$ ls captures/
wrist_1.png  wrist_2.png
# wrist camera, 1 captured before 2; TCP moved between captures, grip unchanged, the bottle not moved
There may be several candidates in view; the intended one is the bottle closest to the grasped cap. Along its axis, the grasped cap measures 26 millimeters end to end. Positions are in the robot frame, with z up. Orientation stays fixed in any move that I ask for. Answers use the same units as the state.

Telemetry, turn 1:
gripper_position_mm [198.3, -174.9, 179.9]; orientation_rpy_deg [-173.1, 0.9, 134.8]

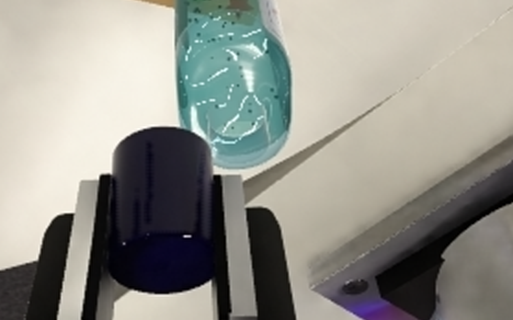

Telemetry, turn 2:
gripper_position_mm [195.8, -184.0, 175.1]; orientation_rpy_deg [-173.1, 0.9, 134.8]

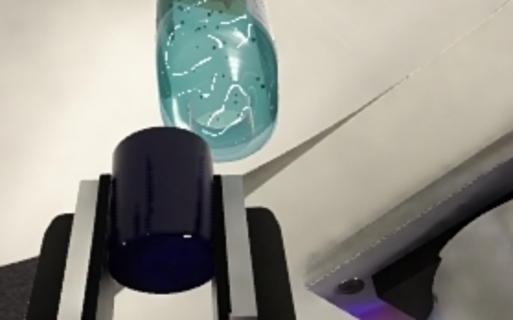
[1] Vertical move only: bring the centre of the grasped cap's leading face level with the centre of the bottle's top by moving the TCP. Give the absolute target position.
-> [195.8, -184.0, 157.8]

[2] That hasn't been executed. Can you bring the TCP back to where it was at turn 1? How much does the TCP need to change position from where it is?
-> [2.5, 9.1, 4.8]
